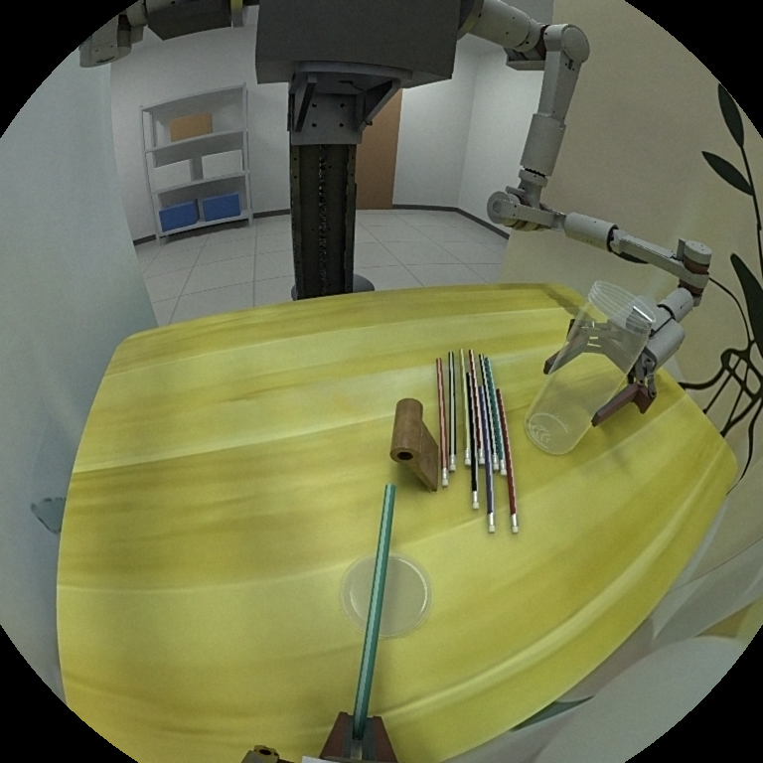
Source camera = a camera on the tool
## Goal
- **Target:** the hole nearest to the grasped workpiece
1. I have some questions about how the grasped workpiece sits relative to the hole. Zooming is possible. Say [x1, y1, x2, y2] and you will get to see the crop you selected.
[340, 400, 460, 520]
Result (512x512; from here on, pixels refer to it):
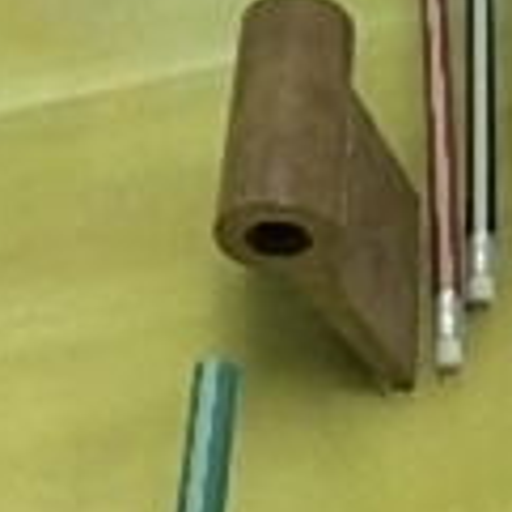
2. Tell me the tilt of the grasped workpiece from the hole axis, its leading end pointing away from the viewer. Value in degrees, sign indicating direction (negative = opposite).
3
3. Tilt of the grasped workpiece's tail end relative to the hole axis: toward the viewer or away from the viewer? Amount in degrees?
3° toward
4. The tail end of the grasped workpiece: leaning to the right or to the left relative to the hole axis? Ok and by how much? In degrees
1° right
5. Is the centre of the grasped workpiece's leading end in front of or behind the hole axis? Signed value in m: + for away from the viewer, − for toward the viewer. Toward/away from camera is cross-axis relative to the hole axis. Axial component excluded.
-0.009
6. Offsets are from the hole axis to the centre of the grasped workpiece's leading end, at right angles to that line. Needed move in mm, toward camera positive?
-9 mm
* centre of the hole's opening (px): (277, 239)
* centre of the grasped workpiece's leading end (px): (217, 369)
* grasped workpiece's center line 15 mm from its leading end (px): (207, 451)
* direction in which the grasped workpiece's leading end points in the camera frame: [0.11, -0.64, 0.76]
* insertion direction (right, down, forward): [0.13, -0.68, 0.72]
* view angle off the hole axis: 57°
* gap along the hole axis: 0.032 m
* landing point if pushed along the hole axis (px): (237, 208)
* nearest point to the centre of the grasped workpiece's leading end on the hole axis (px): (261, 398)
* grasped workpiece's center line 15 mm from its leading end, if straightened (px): (206, 453)
